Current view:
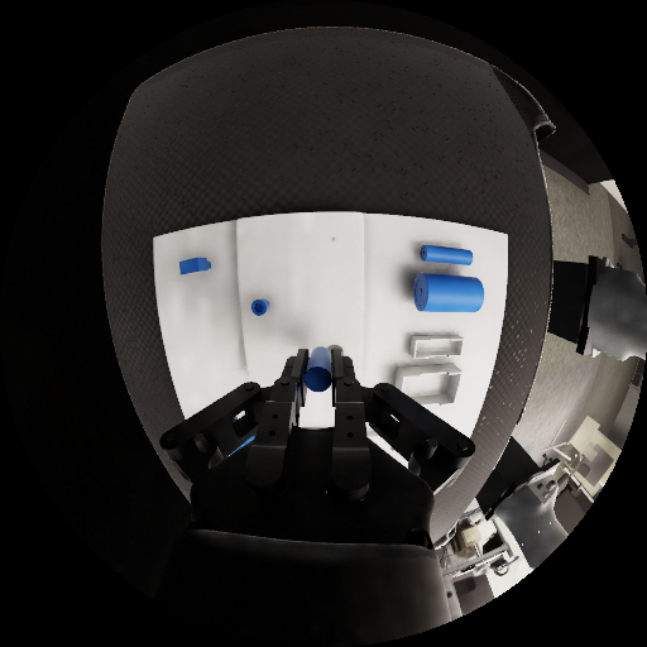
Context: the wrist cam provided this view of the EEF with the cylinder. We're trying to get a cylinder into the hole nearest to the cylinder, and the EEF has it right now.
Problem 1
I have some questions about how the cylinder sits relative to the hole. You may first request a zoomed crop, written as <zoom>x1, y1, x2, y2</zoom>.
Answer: <zoom>270, 300, 400, 430</zoom>
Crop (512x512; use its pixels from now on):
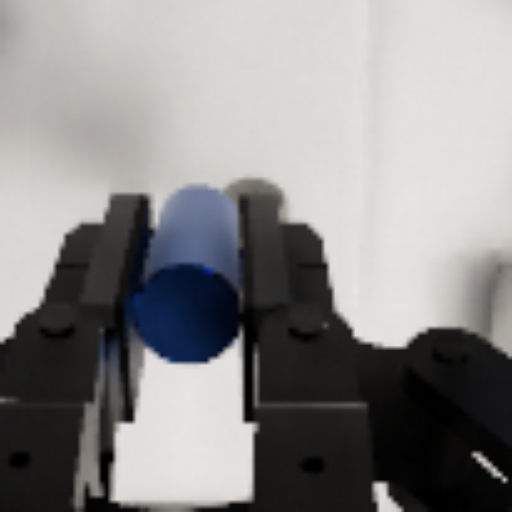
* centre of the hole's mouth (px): (251, 213)
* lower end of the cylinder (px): (198, 223)
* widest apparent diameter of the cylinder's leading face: 81 px
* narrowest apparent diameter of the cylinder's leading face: 77 px
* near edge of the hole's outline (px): (252, 177)
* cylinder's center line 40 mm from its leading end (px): (190, 294)
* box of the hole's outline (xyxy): [212, 177, 288, 248]
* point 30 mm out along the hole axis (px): (254, 272)
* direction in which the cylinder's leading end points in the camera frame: [0.02, -0.14, 0.99]

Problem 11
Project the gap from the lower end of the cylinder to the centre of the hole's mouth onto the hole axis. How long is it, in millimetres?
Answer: Unclear from this far: probably 11 to 31 mm. A closer look would settle it.
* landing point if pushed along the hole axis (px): (201, 191)
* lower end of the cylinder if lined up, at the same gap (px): (252, 246)

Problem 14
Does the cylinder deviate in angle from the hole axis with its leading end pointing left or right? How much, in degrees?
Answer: left, 0.1°

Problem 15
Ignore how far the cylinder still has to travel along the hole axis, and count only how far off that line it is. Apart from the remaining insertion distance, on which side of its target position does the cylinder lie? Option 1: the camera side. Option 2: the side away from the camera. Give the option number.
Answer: 1

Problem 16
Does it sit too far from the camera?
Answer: No.

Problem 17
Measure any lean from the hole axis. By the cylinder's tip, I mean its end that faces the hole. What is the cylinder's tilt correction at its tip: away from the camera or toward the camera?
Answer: The tip needs 6.5° toward the camera.

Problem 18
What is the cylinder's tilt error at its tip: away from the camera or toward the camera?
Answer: The tip is off by 6.5° away from the camera.
